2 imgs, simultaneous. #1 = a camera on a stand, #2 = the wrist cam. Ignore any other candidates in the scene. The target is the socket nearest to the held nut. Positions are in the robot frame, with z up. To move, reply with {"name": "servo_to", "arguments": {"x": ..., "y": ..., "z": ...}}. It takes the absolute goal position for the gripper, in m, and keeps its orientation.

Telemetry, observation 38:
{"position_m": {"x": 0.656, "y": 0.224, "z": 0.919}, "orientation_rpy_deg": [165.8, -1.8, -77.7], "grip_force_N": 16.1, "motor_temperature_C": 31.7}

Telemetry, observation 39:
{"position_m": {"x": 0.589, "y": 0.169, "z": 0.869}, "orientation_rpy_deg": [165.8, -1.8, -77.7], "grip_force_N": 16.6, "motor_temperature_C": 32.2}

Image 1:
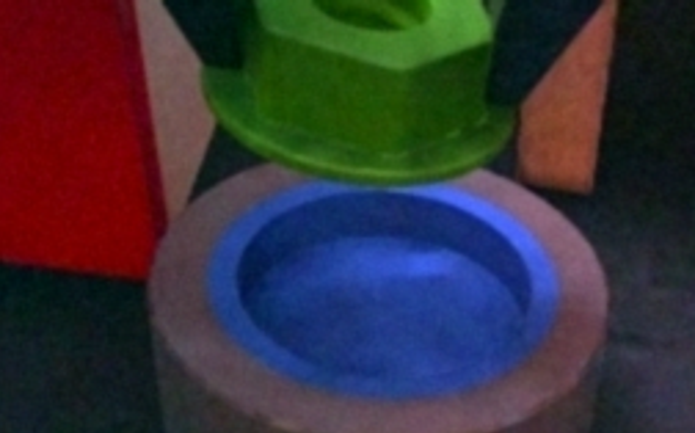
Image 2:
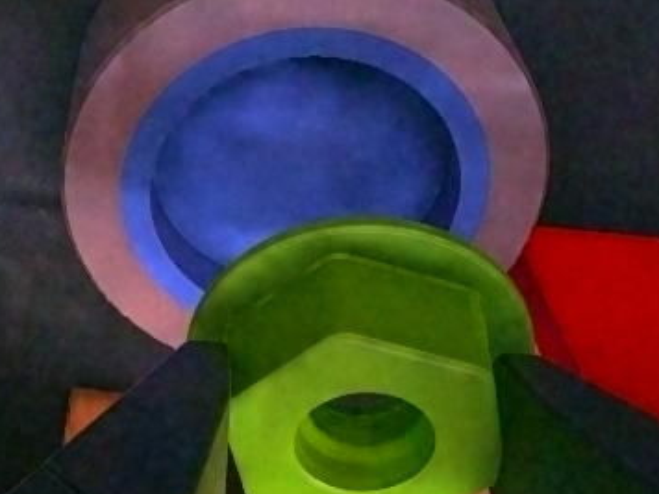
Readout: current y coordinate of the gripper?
0.169 m
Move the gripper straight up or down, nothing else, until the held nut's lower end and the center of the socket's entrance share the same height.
{"name": "servo_to", "arguments": {"x": 0.589, "y": 0.169, "z": 0.845}}
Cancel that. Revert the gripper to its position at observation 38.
{"name": "servo_to", "arguments": {"x": 0.656, "y": 0.224, "z": 0.919}}
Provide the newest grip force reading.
16.6 N
